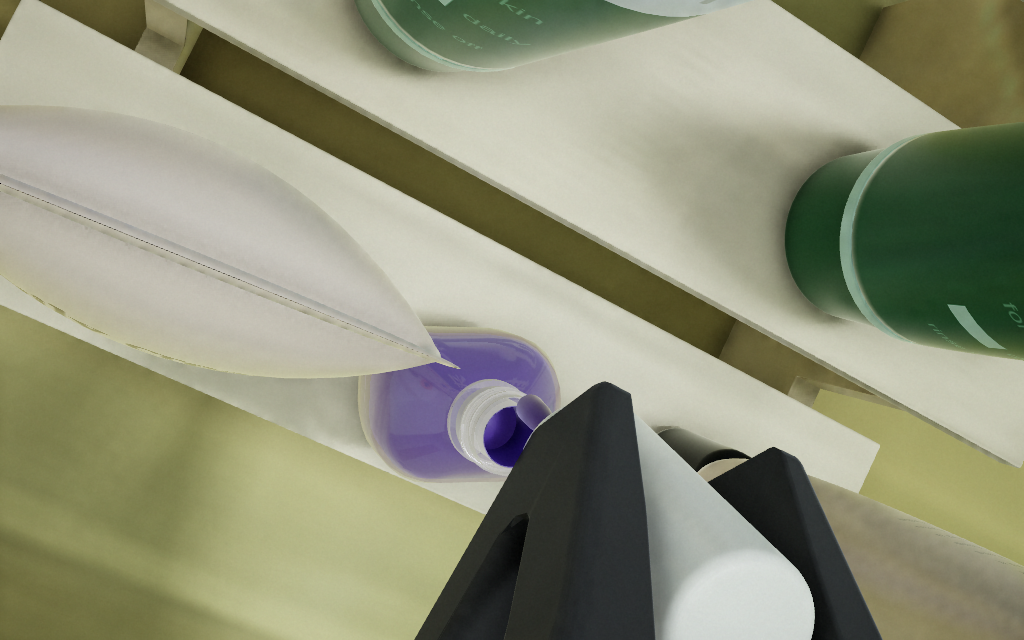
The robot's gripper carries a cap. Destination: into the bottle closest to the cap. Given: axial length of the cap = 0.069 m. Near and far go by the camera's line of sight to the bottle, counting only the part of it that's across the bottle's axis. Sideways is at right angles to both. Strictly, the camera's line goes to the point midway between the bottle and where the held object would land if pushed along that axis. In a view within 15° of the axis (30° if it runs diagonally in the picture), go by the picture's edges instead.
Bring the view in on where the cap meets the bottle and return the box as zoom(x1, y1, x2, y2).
zoom(390, 250, 610, 470)
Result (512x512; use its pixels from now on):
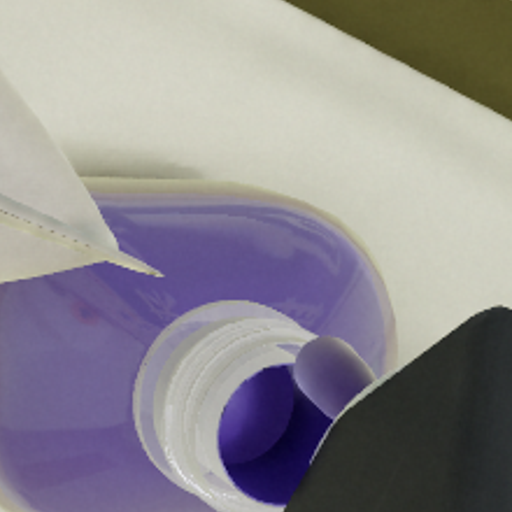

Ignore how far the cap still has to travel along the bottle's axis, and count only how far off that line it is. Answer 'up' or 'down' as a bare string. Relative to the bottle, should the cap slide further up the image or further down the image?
down

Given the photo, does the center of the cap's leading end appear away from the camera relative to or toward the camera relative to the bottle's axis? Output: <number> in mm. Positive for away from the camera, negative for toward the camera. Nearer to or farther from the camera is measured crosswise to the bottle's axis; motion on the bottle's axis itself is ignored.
-3

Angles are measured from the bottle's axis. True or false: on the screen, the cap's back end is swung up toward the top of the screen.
False

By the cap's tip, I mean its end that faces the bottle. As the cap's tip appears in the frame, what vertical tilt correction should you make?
Tip tilted down
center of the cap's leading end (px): (318, 360)
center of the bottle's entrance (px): (287, 435)
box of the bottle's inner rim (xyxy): [220, 366, 353, 504]
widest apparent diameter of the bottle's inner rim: 142 px
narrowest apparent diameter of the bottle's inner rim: 132 px
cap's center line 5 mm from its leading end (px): (340, 383)
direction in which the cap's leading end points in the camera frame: [-0.25, -0.20, 0.95]
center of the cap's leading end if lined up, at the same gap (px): (317, 454)
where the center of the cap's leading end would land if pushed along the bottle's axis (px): (288, 345)
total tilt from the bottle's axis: 7°
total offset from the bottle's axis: 6 mm
